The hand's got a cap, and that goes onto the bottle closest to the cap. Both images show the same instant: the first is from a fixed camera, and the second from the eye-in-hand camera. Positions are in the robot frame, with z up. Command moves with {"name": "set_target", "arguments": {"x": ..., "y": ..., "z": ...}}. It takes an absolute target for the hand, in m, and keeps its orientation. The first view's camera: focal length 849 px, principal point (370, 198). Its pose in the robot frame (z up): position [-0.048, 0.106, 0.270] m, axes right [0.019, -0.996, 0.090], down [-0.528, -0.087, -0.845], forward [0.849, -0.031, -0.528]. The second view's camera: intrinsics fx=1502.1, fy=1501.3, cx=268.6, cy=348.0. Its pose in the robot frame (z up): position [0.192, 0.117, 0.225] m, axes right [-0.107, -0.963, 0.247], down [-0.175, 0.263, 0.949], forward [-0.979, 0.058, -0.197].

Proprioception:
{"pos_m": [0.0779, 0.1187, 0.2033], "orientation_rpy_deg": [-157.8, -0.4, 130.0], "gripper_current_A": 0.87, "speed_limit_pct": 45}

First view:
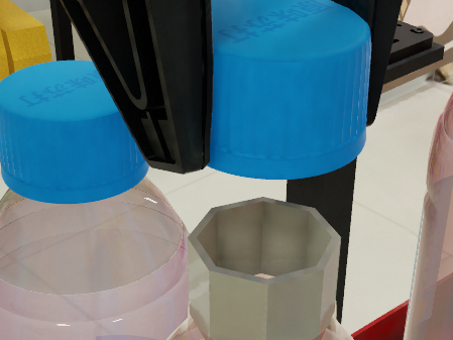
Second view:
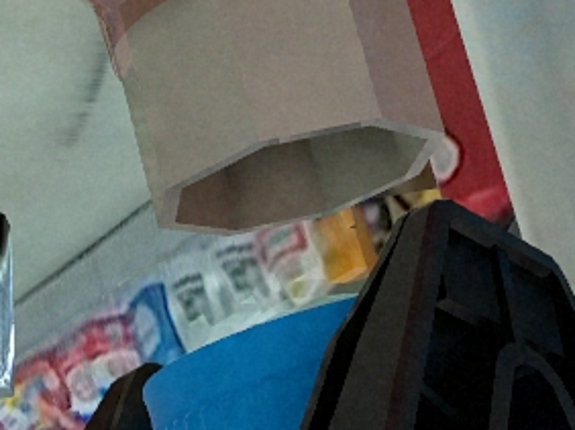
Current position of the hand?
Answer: [0.0779, 0.1187, 0.2033]

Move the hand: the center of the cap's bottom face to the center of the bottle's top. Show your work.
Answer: Now at [0.0779, 0.1187, 0.2033]
Move by [-0.0077, -0.0002, -0.0160]
x: 0.0779 - 0.0077 = 0.0702
y: 0.1187 - 0.0002 = 0.1185
z: 0.2033 - 0.0160 = 0.1873
Answer: {"name": "set_target", "arguments": {"x": 0.0702, "y": 0.1185, "z": 0.1873}}

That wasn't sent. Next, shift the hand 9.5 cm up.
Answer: {"name": "set_target", "arguments": {"x": 0.0779, "y": 0.1187, "z": 0.2983}}
